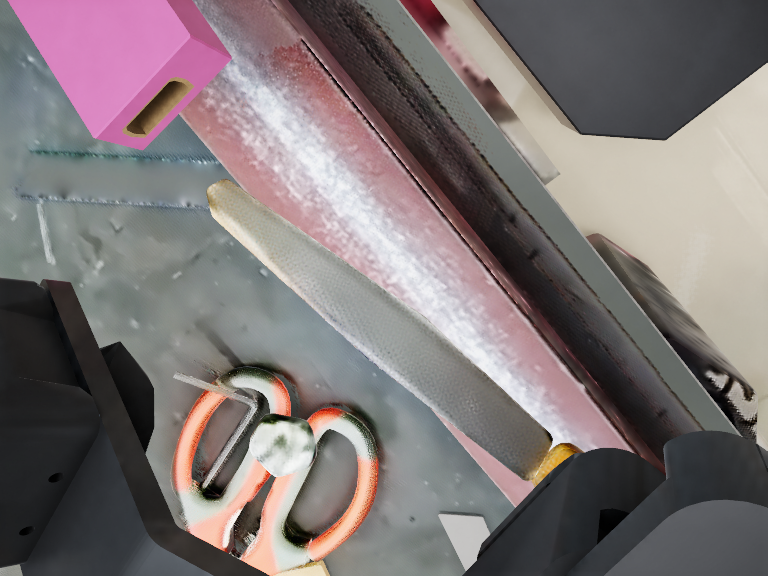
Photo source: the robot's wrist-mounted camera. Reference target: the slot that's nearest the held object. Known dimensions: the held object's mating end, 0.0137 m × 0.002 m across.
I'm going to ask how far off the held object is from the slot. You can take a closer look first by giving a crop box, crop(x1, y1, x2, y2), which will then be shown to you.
crop(90, 80, 450, 440)
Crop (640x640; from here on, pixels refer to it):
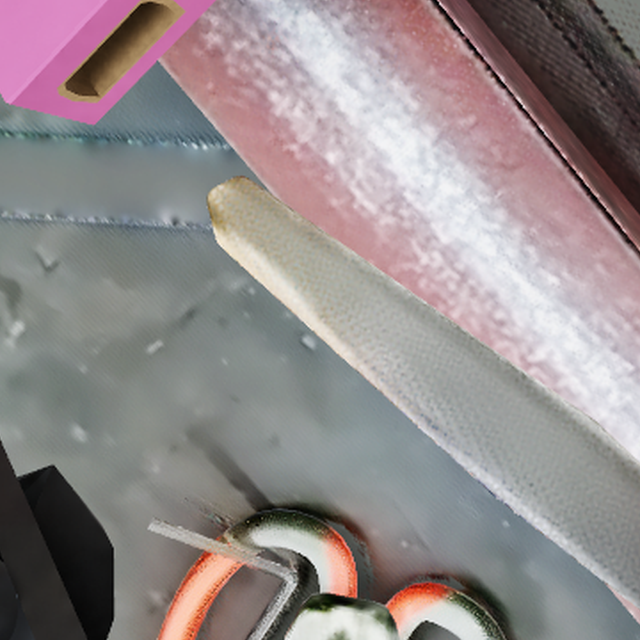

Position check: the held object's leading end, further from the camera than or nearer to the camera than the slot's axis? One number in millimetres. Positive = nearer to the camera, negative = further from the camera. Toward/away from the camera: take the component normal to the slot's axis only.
-2.0

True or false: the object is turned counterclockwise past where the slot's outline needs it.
False

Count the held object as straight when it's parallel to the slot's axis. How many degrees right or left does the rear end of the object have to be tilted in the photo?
16° left.

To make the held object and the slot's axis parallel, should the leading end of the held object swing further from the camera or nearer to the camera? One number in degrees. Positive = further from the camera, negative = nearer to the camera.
-1

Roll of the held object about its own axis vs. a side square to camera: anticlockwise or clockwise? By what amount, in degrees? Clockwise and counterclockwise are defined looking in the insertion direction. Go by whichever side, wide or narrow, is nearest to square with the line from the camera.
7° anticlockwise
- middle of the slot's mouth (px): (120,50)
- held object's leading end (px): (212,187)
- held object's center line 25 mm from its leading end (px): (340,293)
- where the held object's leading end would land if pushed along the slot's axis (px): (126,56)
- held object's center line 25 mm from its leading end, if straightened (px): (303,325)
